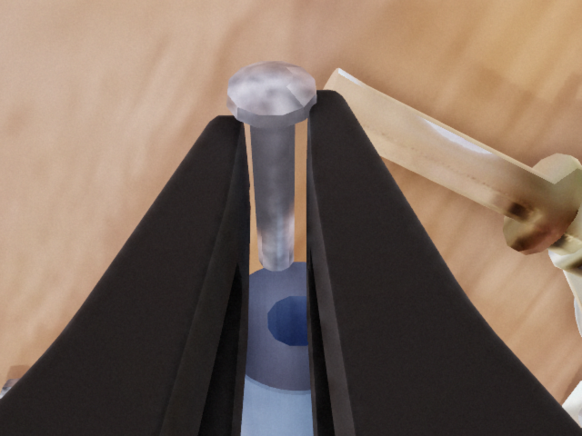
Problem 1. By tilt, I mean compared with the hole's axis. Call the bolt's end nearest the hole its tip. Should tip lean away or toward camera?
toward
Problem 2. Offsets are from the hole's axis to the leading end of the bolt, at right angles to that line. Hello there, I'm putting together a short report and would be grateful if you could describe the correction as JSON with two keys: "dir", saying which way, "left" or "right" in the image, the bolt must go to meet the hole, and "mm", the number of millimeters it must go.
{"dir": "right", "mm": 2.8}
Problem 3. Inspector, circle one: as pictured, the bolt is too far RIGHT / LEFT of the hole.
Left
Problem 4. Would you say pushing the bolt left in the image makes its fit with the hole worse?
Yes
